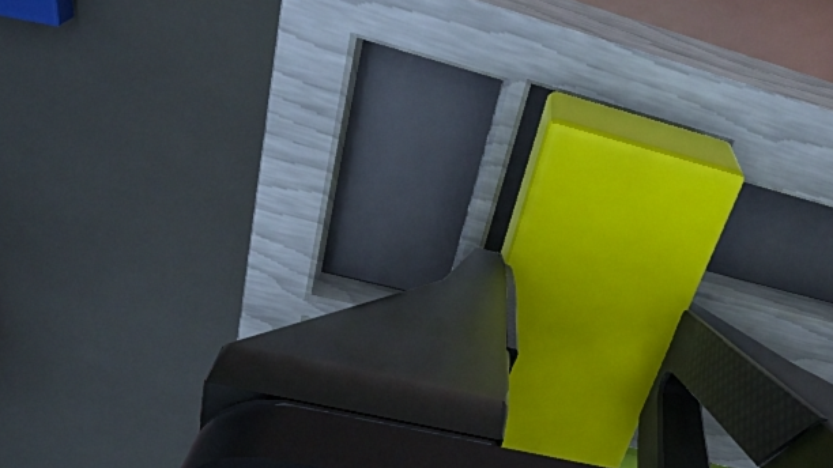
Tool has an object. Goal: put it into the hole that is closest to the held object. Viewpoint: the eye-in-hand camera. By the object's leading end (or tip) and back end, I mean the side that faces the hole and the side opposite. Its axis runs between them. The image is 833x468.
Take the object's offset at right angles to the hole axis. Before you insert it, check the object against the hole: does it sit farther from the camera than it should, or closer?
Closer

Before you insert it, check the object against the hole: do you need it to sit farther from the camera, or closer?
Farther

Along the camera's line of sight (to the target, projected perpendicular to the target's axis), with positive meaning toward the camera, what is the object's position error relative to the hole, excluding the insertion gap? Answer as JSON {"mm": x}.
{"mm": 2.1}

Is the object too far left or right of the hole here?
right

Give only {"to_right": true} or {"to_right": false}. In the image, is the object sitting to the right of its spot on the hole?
{"to_right": true}
